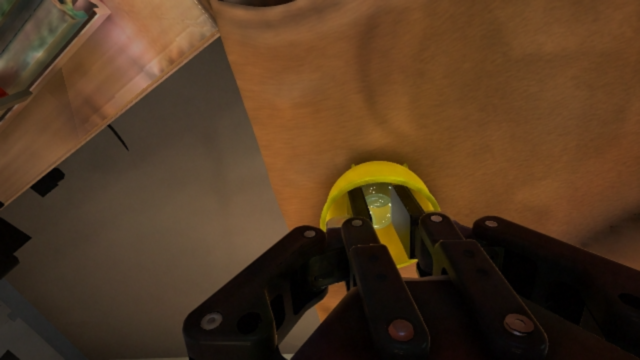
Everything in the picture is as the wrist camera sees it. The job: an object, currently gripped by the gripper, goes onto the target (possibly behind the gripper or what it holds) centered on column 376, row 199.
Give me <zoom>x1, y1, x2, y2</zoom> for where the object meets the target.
<zoom>340, 150, 440, 250</zoom>
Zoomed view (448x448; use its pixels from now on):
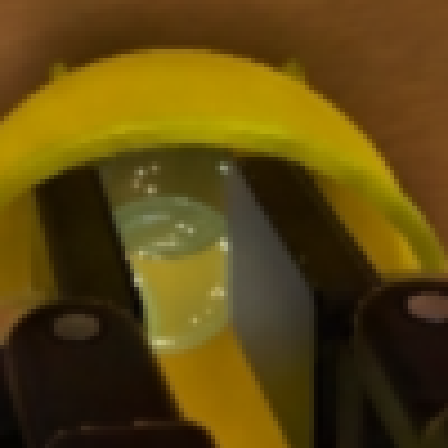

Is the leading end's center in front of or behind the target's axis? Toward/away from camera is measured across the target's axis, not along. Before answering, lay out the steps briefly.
Leading end at (156, 266), target at (164, 220)
Gap along the axis ≈ 5.6 mm
Pushed straight on, it lands at (153, 238)
Its miss has a component of 17.8 px away from the viewer
Scale that way ≈ 6.59 px/mm
Offset = 17.8 / 6.59 = 2.7 mm
Answer: Behind

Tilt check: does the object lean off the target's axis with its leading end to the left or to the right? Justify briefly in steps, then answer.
Leading end at (156, 266)
10 mm back along its center line: (173, 305)
If it were straight, that would be at (161, 319)
The difference has a component of 12.9 px to the right
At about 8.87 px/mm, that's 12.9 / 8.87 = 1.5 mm
Its rear end leans asin(1.5 / 10) = 9° that way, so its leading end points to the left
Answer: Left

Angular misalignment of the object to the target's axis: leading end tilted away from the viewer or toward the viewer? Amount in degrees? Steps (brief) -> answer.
If it were straight, the object would be seen about 38° from end-on
It's seen about 29° from end-on
Its rear end leans 38 - 29 = 9° toward the viewer, so its leading end points away from the viewer
Answer: Away, 9 degrees

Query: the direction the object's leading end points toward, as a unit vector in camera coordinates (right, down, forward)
[-0.03, -0.36, 0.93]

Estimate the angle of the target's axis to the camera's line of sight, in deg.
36 degrees

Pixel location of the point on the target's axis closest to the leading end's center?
(167, 247)
